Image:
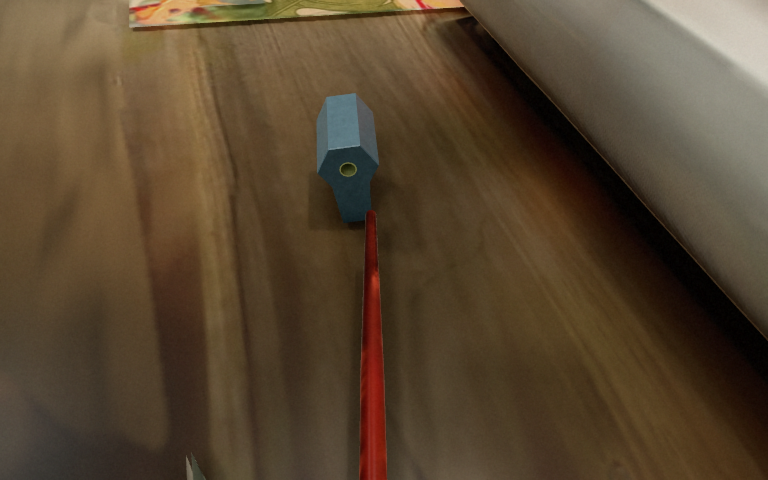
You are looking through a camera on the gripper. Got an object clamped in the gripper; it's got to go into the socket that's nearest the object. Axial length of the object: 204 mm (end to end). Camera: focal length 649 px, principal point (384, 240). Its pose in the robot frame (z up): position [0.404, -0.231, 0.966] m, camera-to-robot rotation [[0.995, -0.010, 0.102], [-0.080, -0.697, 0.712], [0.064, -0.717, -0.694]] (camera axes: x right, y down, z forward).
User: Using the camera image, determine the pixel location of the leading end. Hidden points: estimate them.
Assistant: (370, 212)
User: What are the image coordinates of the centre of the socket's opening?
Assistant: (348, 169)
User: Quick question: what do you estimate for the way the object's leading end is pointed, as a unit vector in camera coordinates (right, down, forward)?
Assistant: [-0.01, -0.70, 0.71]
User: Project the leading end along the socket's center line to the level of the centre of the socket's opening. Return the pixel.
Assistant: (367, 173)
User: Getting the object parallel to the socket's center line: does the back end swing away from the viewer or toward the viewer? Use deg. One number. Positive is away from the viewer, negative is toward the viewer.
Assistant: 0
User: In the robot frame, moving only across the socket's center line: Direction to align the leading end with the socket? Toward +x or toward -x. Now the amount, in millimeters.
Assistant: 6.7 mm -x
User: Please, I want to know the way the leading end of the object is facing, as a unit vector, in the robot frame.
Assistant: [0.07, 1.00, 0.01]
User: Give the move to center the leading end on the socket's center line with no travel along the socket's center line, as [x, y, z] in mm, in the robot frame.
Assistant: [-6.7, 0.0, 1.8]
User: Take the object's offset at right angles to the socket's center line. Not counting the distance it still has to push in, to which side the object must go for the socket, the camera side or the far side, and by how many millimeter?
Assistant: To the camera side, 2.5 mm.
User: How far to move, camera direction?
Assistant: 2.5 mm toward the camera.
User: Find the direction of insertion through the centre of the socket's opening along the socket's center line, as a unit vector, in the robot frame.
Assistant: [0.00, 1.00, 0.00]
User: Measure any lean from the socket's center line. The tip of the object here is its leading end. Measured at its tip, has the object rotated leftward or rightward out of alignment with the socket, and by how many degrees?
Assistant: Rightward, 4°
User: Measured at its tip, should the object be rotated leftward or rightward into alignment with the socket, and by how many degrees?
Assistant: Leftward, 4°
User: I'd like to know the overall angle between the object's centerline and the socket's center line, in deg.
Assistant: 4
